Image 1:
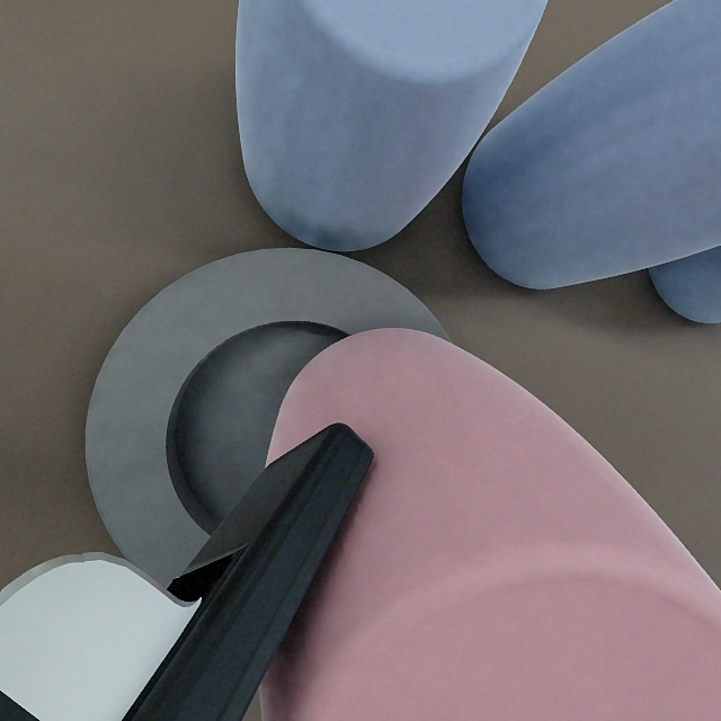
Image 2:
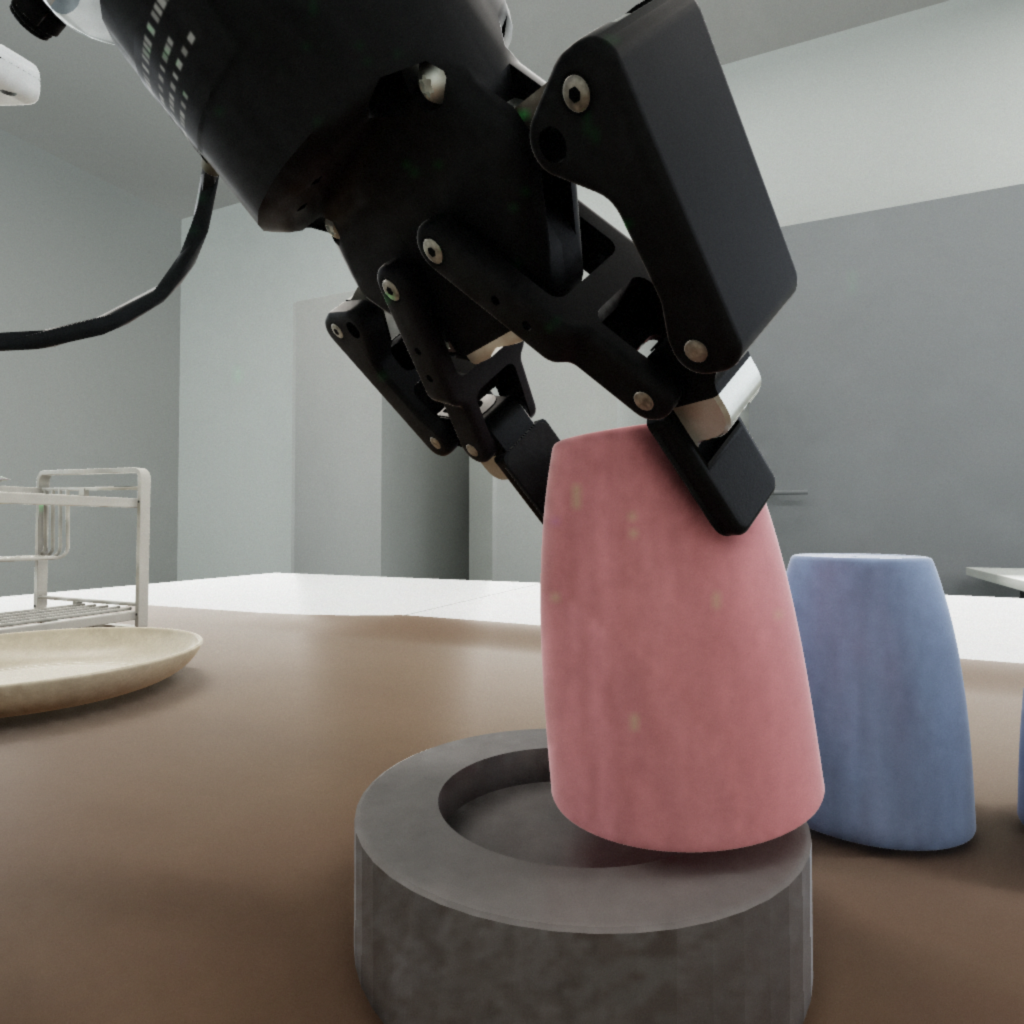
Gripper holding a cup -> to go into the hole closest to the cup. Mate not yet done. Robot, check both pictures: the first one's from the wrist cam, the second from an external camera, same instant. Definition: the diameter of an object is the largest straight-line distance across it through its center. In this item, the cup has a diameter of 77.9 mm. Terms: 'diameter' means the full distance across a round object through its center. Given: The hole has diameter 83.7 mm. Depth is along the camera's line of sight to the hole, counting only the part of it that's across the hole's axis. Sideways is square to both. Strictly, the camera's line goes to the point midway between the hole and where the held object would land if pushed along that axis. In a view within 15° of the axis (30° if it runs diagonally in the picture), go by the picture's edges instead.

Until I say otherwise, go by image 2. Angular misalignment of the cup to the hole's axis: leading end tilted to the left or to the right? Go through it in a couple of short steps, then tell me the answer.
Leading end at [680, 779]
50 mm back along its center line: [661, 614]
If it were straight, that would be at [679, 612]
The difference has a component of 18.7 px to the left
At about 3.43 px/mm, that's 18.7 / 3.43 = 5.5 mm
Its back end leans asin(5.5 / 50) = 6° that way, so its leading end points to the right
Answer: right

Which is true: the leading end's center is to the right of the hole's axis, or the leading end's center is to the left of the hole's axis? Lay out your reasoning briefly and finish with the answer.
Leading end at [680, 779], hole at [575, 794]
Gap along the axis ≈ 6.6 mm
Pushed straight in, it lands at [681, 802]
Its miss has a component of 106.4 px to the right
Scale that way ≈ 3.36 px/mm
Offset = 106.4 / 3.36 = 31.7 mm
Answer: right

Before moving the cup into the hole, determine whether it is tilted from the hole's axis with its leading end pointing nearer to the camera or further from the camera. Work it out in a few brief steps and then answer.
Leading end at [680, 779]
50 mm back along its center line: [661, 614]
If it were straight, that would be at [679, 612]
The difference has a component of 1.6 px nearer to the camera
At about 0.51 px/mm, that's 1.6 / 0.51 = 3.1 mm
Its back end leans asin(3.1 / 50) = 4° that way, so its leading end points further from the camera
Answer: further
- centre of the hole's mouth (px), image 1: [296, 443]
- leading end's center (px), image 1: [390, 442]
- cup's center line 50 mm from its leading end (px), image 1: [422, 516]
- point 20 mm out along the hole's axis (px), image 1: [298, 461]
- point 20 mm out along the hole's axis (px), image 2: [574, 729]
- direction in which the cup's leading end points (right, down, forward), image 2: [0.12, 0.99, 0.02]
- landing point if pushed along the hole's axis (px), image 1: [386, 437]

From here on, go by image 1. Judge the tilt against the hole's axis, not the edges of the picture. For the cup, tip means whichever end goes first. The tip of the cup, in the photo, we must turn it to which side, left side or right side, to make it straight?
left
